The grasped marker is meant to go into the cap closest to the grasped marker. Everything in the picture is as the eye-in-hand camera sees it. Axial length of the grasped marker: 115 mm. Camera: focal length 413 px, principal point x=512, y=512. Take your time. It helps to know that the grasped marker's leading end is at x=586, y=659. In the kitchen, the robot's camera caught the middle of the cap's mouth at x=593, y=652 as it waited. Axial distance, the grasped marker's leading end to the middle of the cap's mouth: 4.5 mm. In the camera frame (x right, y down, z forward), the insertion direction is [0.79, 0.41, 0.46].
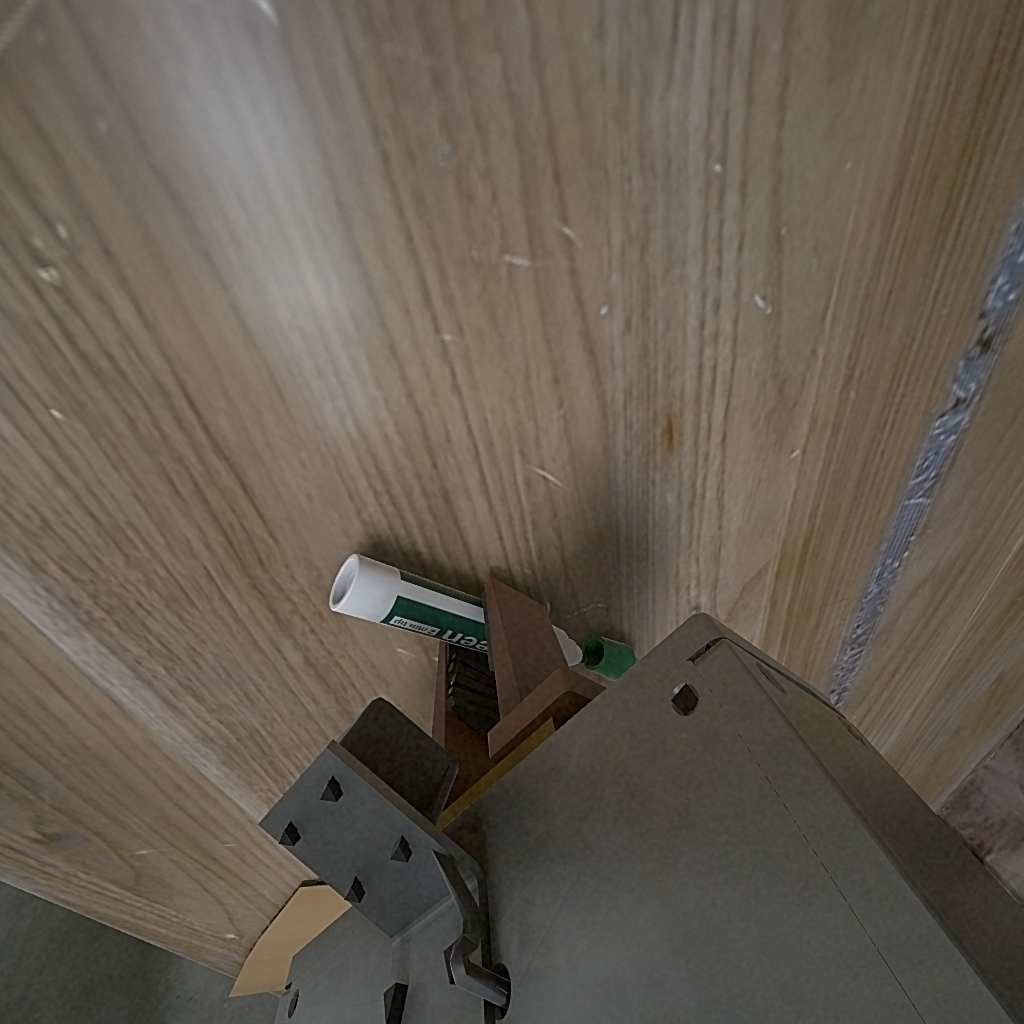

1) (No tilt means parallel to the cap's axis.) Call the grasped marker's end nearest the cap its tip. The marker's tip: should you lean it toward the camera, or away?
toward
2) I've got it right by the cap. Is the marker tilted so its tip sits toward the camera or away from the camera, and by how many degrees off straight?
Tip away from the camera, 6°
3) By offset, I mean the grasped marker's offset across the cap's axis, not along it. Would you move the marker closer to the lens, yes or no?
No
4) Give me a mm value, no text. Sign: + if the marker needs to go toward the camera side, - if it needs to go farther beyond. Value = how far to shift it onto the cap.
-2
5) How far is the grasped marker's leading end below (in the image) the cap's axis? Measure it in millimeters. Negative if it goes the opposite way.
4
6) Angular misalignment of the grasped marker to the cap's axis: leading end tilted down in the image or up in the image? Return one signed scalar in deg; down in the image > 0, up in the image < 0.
-1
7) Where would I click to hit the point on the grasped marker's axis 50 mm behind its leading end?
x=504, y=632
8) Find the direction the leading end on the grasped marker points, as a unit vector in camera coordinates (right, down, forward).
[0.74, 0.40, 0.55]
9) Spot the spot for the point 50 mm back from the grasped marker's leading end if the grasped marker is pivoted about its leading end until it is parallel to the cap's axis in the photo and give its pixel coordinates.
x=497, y=627
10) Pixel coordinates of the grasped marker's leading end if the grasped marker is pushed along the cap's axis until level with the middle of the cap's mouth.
x=593, y=661
